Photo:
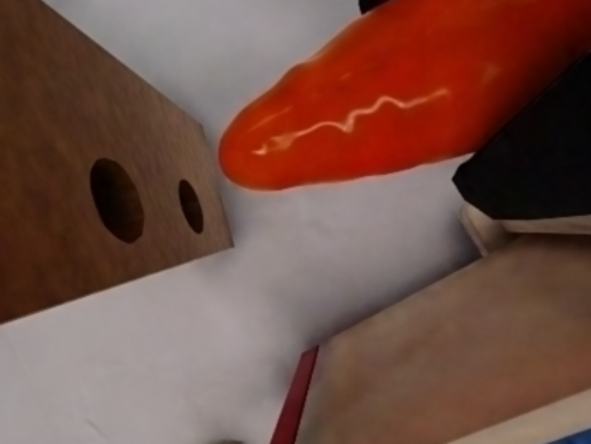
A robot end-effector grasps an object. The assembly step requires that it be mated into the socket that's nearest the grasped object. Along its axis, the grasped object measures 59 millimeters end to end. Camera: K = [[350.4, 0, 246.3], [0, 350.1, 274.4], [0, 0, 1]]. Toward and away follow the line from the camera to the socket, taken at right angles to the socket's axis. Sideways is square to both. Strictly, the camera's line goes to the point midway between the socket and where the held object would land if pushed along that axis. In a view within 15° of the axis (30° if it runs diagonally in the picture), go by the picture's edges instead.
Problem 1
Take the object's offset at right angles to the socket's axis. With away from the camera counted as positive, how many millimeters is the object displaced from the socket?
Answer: -4 mm
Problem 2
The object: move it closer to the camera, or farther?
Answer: Farther
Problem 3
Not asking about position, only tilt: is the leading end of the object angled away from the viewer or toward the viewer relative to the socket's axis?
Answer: toward
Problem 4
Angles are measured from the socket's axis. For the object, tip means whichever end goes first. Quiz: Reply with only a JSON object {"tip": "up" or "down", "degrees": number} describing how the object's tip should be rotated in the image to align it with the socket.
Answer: {"tip": "up", "degrees": 5}
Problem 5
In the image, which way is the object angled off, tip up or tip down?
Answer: Tip down
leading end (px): (220, 167)
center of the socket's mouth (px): (119, 200)
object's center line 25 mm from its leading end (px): (349, 113)
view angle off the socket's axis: 60°
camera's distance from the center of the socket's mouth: 8.2 cm
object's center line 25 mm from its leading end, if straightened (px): (355, 123)
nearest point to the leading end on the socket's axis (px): (225, 166)
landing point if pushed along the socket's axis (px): (109, 203)
